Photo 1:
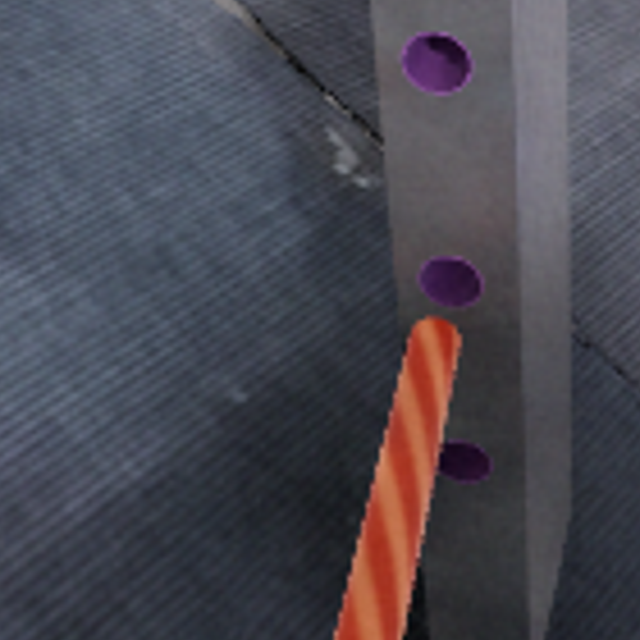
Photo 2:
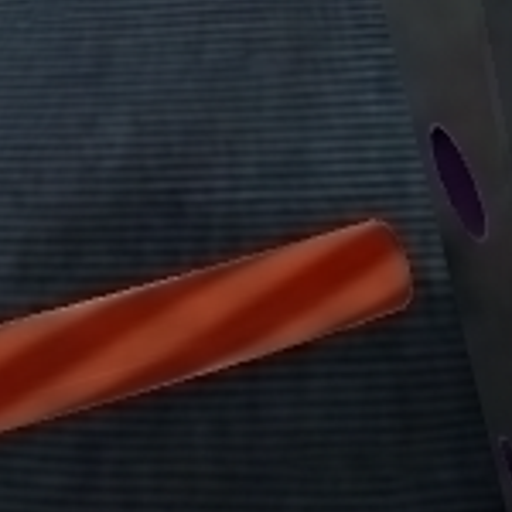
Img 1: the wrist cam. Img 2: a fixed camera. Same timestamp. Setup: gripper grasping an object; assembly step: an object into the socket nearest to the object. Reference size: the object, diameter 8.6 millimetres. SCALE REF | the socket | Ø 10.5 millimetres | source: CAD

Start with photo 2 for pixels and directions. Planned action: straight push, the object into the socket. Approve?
Not yet. Swing the object's tail end 5 deg toward the bottom of the picture and 12 deg away from the viewer, pivoting on its leading end. Move the object 4.3 mm toward the top of the picture and 5.1 mm toward the viewer. Then guide it straight in.
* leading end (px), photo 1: [435, 338]
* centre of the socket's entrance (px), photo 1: [450, 282]
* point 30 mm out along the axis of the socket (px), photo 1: [411, 401]
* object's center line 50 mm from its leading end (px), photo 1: [397, 509]
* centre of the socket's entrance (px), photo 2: [457, 183]
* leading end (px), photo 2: [391, 263]
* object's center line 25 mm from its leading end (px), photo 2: [125, 343]
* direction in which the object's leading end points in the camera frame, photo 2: [0.89, -0.22, 0.40]
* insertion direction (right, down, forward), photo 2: [0.91, -0.35, 0.22]
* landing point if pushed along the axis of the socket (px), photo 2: [463, 232]
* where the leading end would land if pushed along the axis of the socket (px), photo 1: [444, 310]
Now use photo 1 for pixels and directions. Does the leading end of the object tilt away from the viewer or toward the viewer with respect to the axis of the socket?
away
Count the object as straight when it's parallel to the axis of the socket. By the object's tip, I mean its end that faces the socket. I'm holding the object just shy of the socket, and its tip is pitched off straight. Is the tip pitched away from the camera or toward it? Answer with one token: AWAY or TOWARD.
AWAY
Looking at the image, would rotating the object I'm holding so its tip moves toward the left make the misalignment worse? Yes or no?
Yes
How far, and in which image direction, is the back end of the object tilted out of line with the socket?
3° to the right
